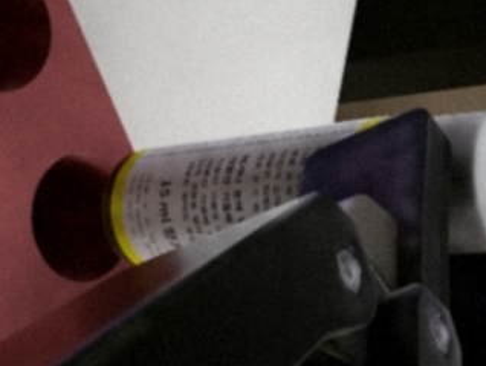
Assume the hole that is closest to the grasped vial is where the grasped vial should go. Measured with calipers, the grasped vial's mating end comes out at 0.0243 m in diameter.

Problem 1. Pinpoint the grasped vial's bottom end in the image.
(144, 210)

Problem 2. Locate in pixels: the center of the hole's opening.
(84, 216)

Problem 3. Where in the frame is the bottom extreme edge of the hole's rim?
(88, 282)

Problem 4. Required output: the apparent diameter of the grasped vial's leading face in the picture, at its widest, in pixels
121

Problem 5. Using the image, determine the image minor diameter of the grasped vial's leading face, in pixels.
88

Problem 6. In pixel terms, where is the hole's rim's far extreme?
(132, 213)

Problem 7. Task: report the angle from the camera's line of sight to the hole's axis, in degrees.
40.4

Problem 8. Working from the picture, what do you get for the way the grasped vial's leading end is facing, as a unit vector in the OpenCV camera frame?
[-0.79, 0.08, 0.60]

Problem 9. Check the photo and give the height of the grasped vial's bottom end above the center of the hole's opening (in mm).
12.0

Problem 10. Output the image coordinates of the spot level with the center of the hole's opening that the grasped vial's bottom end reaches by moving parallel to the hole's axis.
(103, 213)

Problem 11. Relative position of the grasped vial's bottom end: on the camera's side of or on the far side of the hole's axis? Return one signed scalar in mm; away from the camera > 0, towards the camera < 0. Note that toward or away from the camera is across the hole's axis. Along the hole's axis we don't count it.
+4.9

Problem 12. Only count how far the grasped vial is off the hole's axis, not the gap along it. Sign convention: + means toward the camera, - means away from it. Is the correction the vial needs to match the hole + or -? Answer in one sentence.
The correction is +.
